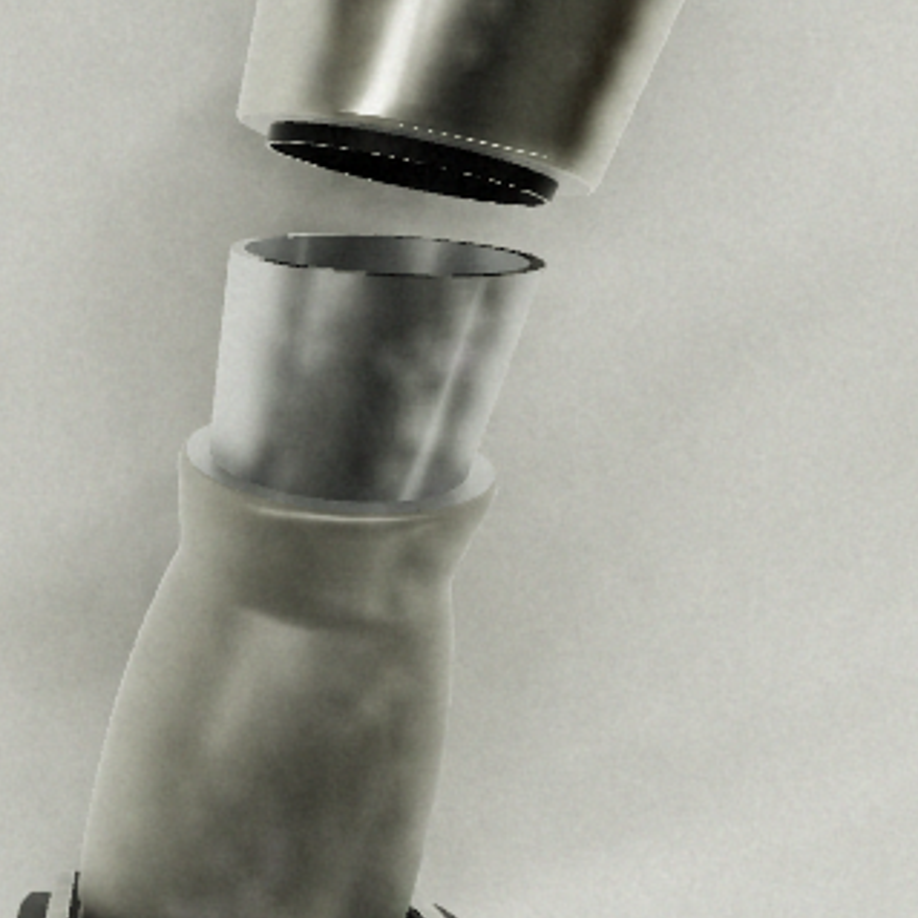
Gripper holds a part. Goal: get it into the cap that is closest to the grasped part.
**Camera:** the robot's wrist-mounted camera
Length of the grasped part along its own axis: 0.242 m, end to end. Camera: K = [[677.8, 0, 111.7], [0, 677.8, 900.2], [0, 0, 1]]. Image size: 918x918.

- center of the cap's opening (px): (404,175)
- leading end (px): (382,252)
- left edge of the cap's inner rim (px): (269,146)
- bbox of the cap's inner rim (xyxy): [269, 142, 546, 205]
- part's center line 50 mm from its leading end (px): (284,678)
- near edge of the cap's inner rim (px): (409,160)
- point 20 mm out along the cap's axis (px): (340,378)
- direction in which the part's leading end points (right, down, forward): [0.01, -0.65, -0.76]
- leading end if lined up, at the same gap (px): (379,254)
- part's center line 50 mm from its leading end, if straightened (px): (244,685)
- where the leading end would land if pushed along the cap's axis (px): (413,154)

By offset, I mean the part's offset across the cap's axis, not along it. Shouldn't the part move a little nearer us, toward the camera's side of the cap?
No

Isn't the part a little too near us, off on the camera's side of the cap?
Yes

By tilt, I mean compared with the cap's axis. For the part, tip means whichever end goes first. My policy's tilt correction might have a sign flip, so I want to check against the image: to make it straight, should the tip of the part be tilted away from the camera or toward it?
The tip should be tilted away from the camera.
